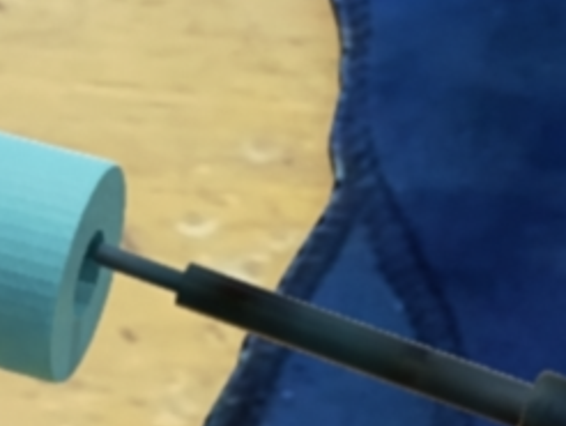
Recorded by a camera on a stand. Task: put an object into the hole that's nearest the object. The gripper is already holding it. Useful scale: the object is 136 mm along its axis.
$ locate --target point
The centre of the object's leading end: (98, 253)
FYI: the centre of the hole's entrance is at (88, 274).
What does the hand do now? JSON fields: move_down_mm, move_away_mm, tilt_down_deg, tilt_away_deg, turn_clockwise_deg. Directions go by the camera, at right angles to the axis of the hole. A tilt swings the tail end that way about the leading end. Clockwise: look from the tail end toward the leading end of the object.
{"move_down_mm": 2.3, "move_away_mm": 4.9, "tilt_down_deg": -4, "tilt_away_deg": -3, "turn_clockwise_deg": 0}

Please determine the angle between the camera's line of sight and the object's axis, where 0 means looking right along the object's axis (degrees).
80.5°

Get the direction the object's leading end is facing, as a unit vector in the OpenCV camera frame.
[-0.92, -0.34, 0.19]

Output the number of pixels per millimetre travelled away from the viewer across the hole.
2.2

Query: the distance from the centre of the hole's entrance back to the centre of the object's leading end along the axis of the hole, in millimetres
2 mm

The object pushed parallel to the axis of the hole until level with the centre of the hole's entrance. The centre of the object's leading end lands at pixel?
(84, 249)

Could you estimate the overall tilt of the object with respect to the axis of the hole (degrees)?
5.4°
